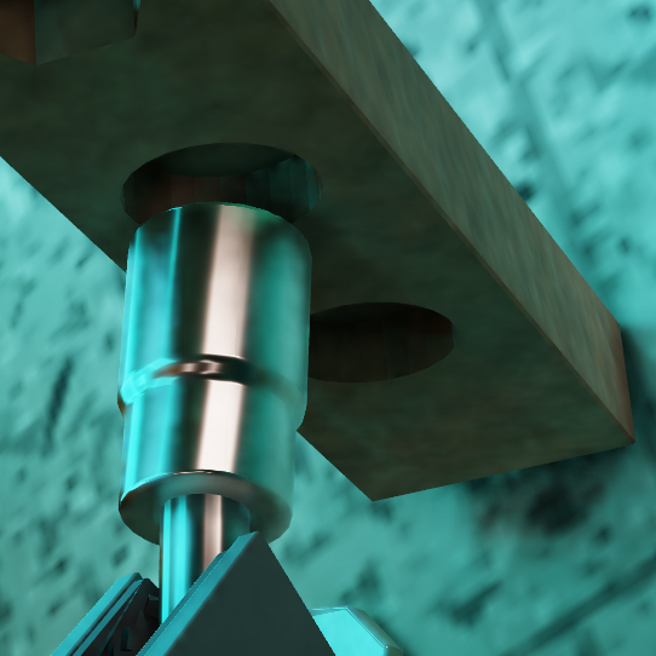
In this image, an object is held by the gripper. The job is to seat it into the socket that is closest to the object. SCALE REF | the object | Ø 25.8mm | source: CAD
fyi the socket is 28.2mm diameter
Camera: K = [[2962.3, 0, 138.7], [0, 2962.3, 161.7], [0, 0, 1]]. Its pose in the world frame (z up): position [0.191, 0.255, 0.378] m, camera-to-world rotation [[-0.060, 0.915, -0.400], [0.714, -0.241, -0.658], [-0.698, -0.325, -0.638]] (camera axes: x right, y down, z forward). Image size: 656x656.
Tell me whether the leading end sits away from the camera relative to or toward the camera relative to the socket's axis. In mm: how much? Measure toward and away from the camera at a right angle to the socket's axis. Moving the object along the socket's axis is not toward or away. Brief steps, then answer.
Leading end at [220, 250], socket at [221, 193]
Gap along the axis ≈ 4.3 mm
Pushed straight in, it lands at [218, 224]
Its miss has a component of 31.2 px away from the camera
Scale that way ≈ 3.38 px/mm
Offset = 31.2 / 3.38 = 9.2 mm
Answer: Away, 9.2 mm
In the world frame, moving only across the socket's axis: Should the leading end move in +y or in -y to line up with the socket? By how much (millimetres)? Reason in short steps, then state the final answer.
Move right ≈ 0.7 mm, along [-0.11, 0.75, -0.66]
Move away from the camera ≈ -9.2 mm, along [0.10, -0.65, -0.75]
y: 0.7 × 0.75 + -9.2 × -0.65 = 6.5 mm
Answer: +y, 6.5 mm
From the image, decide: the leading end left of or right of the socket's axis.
Left
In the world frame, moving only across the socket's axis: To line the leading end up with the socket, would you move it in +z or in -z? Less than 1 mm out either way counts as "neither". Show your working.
Move right ≈ 0.7 mm, along [-0.11, 0.75, -0.66]
Move away from the camera ≈ -9.2 mm, along [0.10, -0.65, -0.75]
z: 0.7 × -0.66 + -9.2 × -0.75 = 6.4 mm
Answer: +z
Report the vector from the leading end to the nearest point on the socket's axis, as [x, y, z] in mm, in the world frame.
[-1.0, 6.5, 6.5]
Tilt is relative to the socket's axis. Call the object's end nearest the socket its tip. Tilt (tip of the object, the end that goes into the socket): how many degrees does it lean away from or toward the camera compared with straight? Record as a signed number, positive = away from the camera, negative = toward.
5°
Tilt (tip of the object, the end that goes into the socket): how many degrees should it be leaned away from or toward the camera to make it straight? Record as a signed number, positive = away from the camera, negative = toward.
-5°
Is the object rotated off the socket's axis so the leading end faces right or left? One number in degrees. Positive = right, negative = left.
+6
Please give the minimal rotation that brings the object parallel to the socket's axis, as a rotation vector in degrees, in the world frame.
[-1, 8, 1]
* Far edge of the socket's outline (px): [224, 240]
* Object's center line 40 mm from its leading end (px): [206, 501]
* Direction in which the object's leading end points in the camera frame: [0.06, -0.82, 0.57]
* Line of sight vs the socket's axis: 61°
